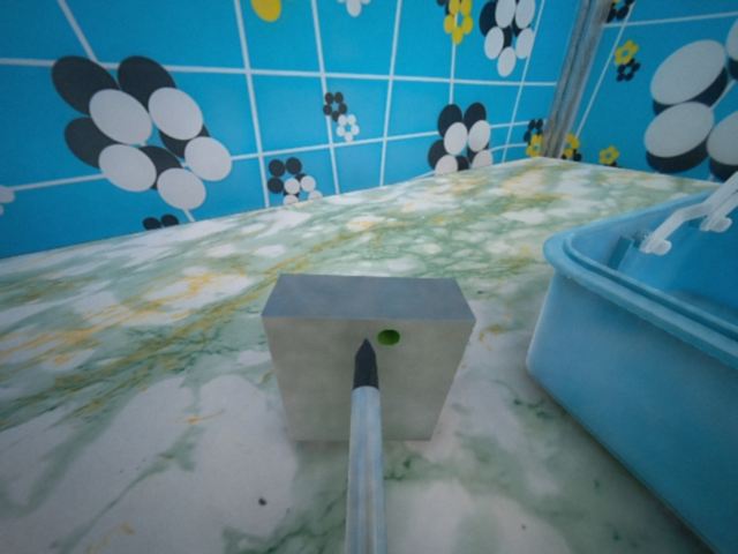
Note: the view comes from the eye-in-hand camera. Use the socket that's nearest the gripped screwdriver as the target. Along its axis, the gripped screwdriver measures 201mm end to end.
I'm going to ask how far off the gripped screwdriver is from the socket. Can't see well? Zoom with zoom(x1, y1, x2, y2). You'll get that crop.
zoom(290, 290, 430, 430)
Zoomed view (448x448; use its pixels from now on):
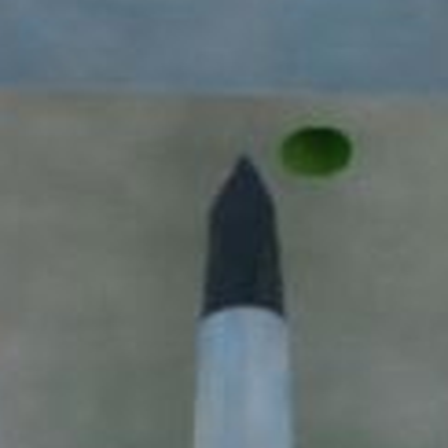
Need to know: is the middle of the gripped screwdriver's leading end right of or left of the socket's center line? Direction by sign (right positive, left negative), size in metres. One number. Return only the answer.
-0.0063
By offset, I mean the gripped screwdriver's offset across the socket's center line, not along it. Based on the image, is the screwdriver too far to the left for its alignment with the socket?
Yes
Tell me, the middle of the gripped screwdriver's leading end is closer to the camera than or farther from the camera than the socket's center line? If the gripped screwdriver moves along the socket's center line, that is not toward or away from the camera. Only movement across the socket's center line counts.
Closer
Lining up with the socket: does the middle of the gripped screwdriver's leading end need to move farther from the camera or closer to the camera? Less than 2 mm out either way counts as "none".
Farther
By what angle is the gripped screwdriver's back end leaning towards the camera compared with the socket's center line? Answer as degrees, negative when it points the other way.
-1
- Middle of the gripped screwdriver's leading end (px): (243, 158)
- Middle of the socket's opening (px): (316, 152)
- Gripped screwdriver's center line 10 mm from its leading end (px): (243, 265)
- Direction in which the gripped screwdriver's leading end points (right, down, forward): [-0.01, -0.58, 0.82]
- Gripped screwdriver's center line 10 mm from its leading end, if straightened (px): (244, 263)
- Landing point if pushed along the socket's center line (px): (243, 106)
